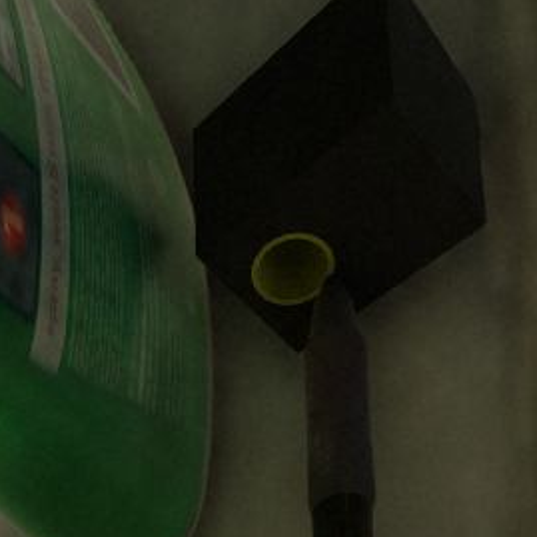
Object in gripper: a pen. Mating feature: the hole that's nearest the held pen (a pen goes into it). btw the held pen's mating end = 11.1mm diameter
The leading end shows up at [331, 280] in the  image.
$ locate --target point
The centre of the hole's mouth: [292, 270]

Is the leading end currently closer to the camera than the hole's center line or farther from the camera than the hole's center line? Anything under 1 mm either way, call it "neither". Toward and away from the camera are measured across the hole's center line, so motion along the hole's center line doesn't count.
farther
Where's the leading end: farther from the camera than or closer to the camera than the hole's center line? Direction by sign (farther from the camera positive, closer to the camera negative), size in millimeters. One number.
1.7
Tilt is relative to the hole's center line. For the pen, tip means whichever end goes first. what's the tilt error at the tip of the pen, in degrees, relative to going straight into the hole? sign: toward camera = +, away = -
-2.0°
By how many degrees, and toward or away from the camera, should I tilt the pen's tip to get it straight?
2.0 degrees, toward the camera.
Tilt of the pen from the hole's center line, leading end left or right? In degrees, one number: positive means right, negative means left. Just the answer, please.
0.6
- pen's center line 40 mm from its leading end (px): [340, 472]
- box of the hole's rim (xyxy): [257, 239, 328, 299]
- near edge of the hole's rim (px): [290, 239]
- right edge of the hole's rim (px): [328, 264]
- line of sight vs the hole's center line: 43.9°
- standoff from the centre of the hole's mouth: 1.8 mm
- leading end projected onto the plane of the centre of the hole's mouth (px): [331, 272]
